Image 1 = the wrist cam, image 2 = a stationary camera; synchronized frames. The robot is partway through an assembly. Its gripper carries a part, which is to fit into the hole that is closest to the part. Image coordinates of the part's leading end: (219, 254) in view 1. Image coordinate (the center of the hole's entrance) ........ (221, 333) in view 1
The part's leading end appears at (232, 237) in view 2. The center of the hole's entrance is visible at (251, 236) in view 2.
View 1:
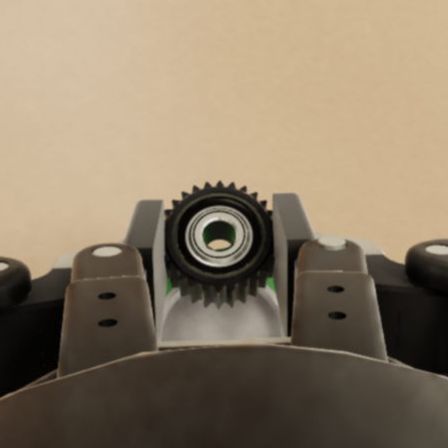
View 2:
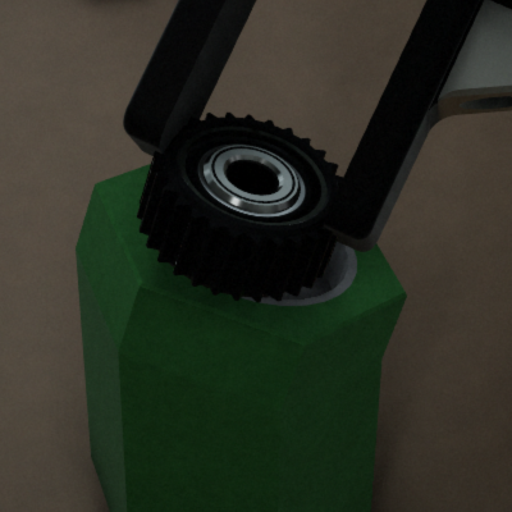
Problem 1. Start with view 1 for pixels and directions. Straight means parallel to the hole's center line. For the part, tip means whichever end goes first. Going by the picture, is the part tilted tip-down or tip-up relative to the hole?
tip-down
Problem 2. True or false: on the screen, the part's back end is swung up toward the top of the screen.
True
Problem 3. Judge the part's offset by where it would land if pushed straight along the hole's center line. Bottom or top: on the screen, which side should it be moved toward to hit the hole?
bottom
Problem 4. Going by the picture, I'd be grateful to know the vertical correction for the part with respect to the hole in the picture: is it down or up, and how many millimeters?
Down, 17.6 mm
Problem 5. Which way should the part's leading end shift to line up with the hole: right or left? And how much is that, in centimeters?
0.12 cm right
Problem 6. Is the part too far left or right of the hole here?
left
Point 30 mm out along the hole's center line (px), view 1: (223, 306)
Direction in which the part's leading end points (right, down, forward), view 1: [-0.06, 0.46, 0.89]
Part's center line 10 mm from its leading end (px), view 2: (249, 185)
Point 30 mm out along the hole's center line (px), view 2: (308, 73)
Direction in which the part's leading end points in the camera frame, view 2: [-0.24, 0.76, 0.60]
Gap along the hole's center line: 0.97 cm
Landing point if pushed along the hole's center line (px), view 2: (214, 290)
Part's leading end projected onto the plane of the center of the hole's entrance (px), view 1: (219, 265)
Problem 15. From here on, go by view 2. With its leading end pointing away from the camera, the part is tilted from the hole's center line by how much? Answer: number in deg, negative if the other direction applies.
+6.7
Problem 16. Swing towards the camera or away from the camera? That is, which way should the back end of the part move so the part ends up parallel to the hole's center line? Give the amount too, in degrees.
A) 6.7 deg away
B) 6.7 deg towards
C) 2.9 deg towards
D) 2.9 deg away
A
